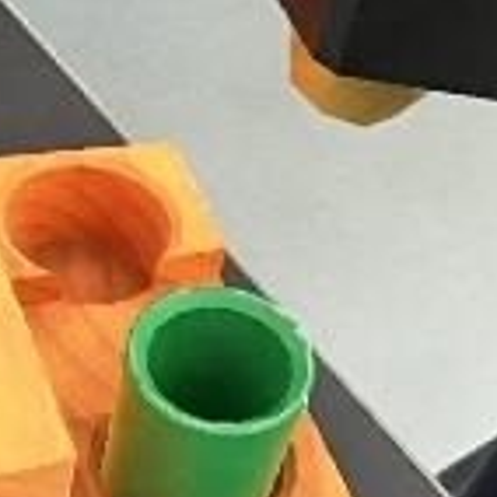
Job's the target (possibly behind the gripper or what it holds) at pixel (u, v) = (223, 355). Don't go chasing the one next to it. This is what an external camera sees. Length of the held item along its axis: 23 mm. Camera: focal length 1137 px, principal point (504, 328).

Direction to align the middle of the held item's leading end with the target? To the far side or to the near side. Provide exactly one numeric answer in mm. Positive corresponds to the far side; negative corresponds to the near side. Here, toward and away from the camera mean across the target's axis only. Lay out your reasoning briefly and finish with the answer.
Lower end at (340, 89), target at (223, 355)
Gap along the axis ≈ 34.8 mm
Pushed straight in, it lands at (249, 365)
Its miss has a component of 2.0 px to the near side
Scale that way ≈ 8.11 px/mm
Offset = 2.0 / 8.11 = 0.2 mm
So: 0.2
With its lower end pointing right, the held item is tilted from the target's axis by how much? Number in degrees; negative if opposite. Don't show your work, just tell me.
-7
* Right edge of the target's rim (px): (301, 378)
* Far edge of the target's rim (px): (241, 298)
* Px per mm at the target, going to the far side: 8.1
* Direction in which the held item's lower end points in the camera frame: [-0.48, 0.63, 0.62]
